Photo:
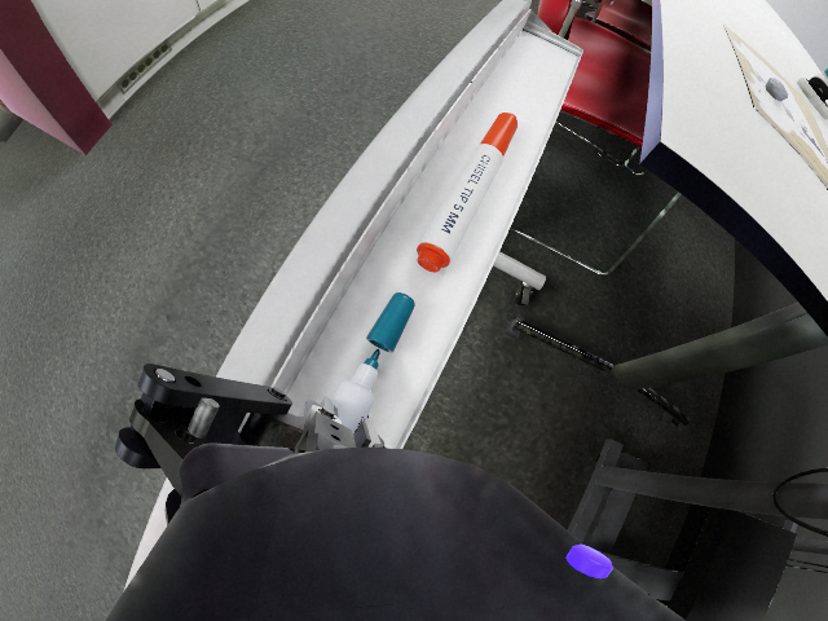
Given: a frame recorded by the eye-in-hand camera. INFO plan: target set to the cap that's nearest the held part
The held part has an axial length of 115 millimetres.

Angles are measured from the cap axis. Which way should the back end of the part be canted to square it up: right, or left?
It should be canted left.
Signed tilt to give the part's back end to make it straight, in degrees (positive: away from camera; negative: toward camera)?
+14°
